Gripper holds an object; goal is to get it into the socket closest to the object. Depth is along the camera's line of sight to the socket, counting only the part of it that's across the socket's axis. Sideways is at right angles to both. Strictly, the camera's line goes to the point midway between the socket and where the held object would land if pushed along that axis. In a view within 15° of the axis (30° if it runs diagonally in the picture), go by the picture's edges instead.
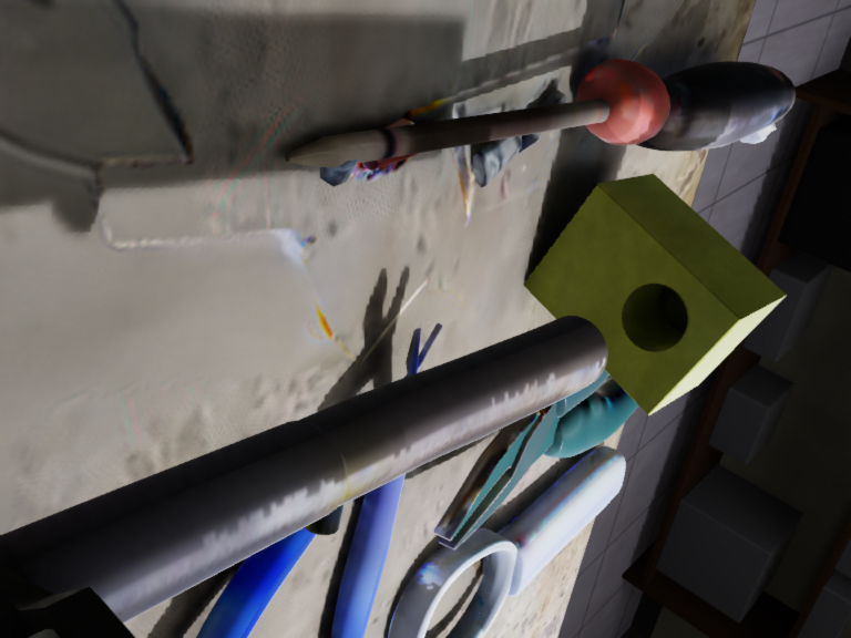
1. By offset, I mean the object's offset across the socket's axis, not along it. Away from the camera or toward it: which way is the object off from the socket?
toward
